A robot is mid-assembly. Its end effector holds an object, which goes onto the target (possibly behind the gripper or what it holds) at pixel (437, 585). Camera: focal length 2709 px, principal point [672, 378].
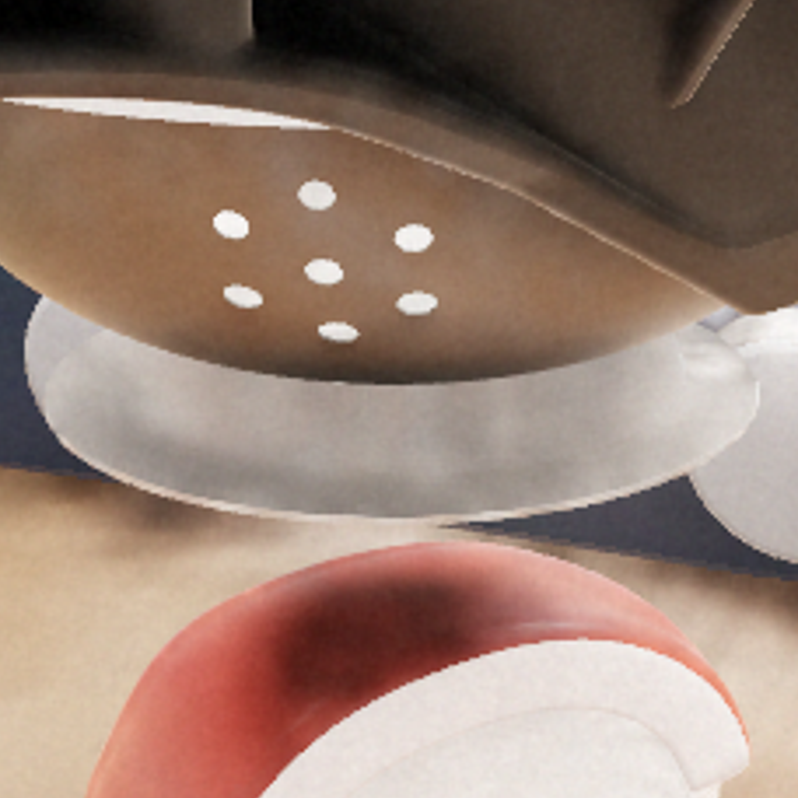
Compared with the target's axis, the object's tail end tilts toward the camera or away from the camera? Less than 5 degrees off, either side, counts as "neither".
neither
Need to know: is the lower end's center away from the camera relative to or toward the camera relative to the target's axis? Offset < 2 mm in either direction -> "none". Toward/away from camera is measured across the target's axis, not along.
Toward
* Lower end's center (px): [405, 391]
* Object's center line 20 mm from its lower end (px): [402, 166]
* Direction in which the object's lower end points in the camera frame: [-0.02, 0.94, 0.35]
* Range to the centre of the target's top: 24.4 cm
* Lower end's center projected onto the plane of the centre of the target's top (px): [408, 602]
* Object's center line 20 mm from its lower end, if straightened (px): [403, 165]
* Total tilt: 0 degrees
